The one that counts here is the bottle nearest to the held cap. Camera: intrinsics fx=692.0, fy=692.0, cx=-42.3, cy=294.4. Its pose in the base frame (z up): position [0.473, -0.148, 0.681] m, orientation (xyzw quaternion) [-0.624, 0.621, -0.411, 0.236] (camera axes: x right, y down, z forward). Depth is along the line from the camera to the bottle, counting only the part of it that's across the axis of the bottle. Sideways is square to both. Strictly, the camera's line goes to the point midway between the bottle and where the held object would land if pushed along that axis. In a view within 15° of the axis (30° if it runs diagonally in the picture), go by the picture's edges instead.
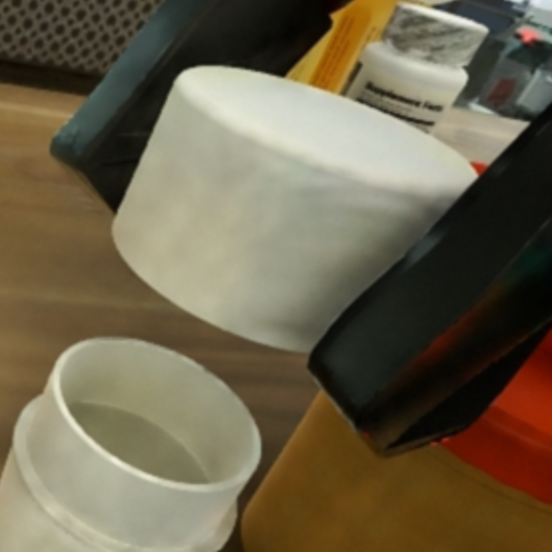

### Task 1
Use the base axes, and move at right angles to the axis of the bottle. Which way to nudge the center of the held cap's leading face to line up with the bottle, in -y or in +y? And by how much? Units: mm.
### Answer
2.9 mm +y

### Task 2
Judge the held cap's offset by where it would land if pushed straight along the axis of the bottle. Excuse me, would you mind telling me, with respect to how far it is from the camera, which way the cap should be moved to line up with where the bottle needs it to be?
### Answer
Nearer the camera

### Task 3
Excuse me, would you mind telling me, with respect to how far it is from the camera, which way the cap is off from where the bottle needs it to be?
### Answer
Too far from the camera

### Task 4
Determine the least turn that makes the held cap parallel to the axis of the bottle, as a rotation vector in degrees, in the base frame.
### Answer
[0, 0, 0]

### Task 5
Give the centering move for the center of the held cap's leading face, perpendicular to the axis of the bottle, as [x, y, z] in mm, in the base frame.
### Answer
[-1.5, 2.9, 0.0]

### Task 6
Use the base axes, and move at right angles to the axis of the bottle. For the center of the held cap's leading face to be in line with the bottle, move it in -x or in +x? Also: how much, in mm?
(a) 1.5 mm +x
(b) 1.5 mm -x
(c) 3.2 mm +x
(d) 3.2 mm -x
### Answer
b
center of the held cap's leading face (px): (241, 268)
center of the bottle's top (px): (156, 404)
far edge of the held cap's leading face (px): (262, 225)
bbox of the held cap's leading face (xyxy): [111, 202, 378, 356]
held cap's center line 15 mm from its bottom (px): (301, 157)
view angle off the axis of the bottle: 54.2 deg
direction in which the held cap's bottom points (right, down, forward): [-0.22, 0.80, 0.55]
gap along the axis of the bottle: 22.1 mm
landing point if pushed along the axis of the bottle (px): (171, 398)
